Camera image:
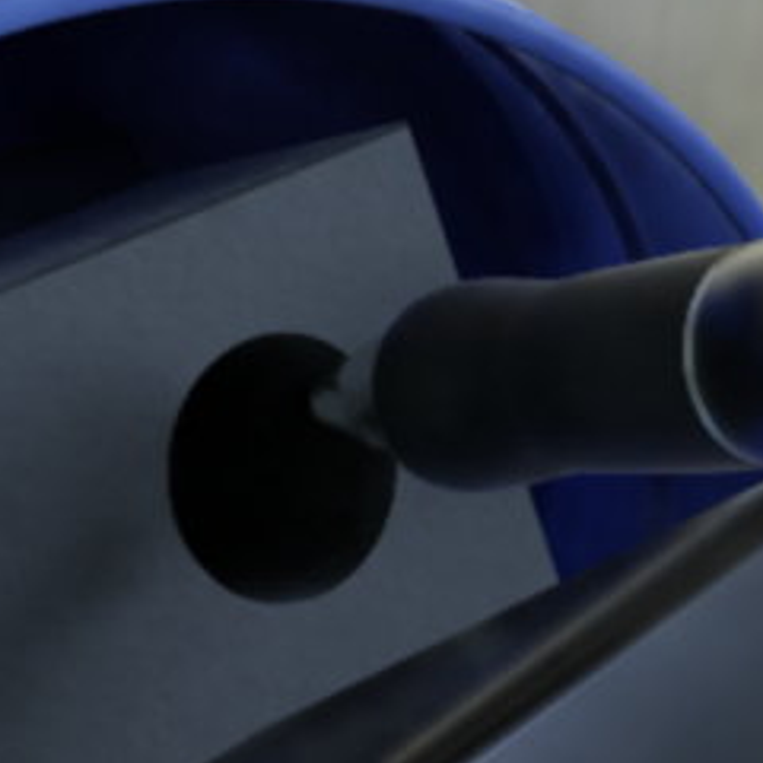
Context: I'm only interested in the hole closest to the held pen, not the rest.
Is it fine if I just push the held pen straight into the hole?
Not yet. Move the held pen 4 mm toward the bottom of the picture and 2 mm to the far side. Then guide it straight in.
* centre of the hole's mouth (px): (284, 466)
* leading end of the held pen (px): (328, 401)
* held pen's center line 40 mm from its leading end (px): (702, 361)
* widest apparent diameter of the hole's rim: 273 px
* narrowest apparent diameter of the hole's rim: 228 px
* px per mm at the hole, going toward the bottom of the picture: 15.9
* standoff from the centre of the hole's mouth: 10 mm
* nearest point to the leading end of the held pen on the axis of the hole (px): (363, 460)
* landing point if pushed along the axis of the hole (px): (251, 410)
